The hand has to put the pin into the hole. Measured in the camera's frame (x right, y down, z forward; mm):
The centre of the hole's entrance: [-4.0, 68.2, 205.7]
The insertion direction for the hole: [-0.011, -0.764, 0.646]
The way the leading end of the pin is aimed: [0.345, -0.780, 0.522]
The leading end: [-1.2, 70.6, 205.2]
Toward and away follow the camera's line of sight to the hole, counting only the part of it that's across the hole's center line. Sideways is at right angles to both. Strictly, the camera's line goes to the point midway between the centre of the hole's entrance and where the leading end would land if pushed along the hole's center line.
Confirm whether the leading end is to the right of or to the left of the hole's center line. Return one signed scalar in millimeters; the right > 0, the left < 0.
2.8
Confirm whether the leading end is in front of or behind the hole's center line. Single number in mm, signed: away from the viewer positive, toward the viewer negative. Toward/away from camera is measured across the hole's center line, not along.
1.2
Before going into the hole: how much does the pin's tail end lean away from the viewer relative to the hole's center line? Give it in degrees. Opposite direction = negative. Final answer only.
7
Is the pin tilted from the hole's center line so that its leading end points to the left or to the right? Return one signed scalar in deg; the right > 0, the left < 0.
21
